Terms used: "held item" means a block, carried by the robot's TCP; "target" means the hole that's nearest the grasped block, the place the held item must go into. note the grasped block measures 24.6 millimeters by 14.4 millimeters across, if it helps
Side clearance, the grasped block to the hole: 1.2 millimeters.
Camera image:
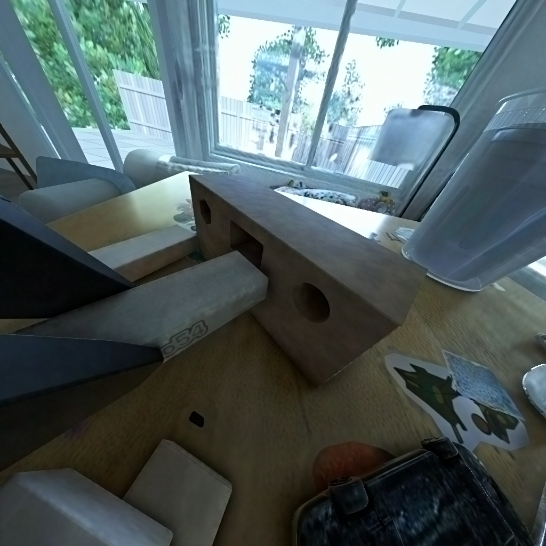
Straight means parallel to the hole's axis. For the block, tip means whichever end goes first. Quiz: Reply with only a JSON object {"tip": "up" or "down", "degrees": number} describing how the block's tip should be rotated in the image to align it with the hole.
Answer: {"tip": "down", "degrees": 3}
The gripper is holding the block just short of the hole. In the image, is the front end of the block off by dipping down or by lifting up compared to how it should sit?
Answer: up
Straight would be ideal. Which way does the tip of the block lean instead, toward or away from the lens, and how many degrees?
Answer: Toward the lens, 2°
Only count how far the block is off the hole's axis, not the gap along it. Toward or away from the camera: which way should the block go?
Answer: Away from the camera
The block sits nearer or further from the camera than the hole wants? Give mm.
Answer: Nearer, 1.7 mm.
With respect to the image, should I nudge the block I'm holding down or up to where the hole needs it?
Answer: up
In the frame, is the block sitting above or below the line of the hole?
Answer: Below
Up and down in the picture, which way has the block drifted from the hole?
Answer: Down
